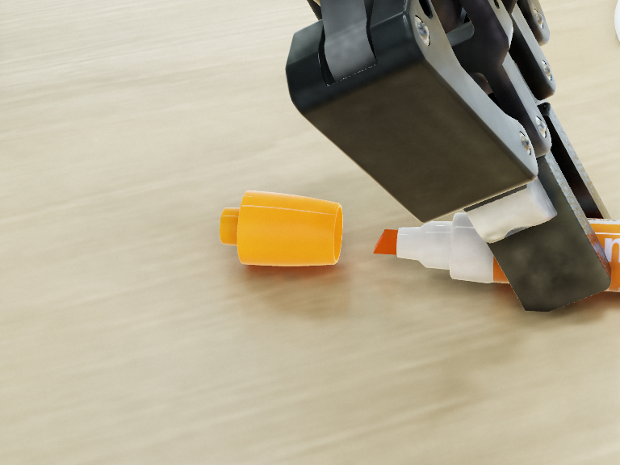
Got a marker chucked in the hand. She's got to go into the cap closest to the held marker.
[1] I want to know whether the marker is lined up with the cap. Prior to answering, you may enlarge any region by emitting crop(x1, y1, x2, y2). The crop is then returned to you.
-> crop(290, 70, 510, 290)
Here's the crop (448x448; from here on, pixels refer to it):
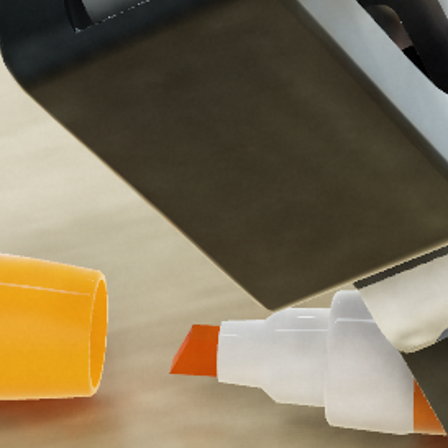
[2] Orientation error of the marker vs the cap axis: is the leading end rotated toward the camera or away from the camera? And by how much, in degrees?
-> Toward, 0.1°
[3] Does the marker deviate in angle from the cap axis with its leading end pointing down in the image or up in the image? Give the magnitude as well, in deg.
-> Down, 0.6°
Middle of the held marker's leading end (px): [171, 355]
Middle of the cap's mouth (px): [98, 333]
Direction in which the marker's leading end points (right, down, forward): [-0.98, -0.06, 0.16]
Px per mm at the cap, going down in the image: 8.4
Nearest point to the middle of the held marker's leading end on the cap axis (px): [170, 338]
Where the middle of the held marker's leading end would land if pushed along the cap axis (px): [99, 350]
